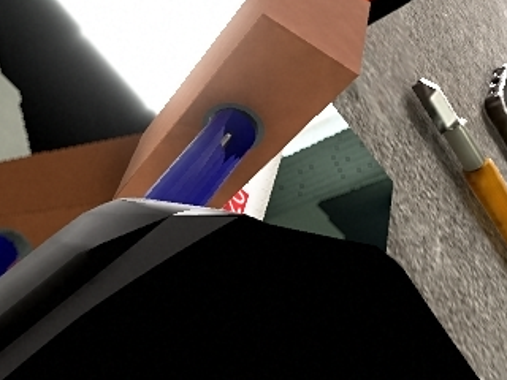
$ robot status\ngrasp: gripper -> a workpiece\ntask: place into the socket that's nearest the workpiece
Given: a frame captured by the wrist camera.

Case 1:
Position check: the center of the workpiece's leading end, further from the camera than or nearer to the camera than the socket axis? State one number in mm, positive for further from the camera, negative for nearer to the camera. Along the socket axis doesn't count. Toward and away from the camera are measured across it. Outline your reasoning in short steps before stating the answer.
Leading end at (233, 130), socket at (232, 128)
Gap along the axis ≈ 2.6 mm
Pushed straight in, it lands at (236, 123)
Its miss has a component of 6.0 px nearer to the camera
Scale that way ≈ 3.65 px/mm
Offset = 6.0 / 3.65 = 1.6 mm
Answer: -1.6
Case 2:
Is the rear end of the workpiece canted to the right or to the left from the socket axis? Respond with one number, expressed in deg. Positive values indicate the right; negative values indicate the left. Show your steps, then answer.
Leading end at (233, 130)
20 mm back along its center line: (193, 179)
If it were straight, that would be at (213, 193)
The difference has a component of 23.1 px to the left
At about 5.2 px/mm, that's 23.1 / 5.2 = 4.4 mm
Its rear end leans asin(4.4 / 20) = 13° that way, so its leading end points to the right
Answer: -13
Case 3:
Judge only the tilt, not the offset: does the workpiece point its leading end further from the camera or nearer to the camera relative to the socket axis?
Further
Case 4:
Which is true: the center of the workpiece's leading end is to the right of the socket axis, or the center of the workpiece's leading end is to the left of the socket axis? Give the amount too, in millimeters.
Right, 0.3 mm
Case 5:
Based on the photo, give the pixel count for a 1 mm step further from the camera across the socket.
3.6
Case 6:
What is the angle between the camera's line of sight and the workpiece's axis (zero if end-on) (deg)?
37°
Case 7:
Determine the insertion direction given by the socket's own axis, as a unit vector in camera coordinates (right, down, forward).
[0.33, -0.68, 0.65]
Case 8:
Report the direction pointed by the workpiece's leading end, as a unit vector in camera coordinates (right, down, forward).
[0.53, -0.55, 0.65]
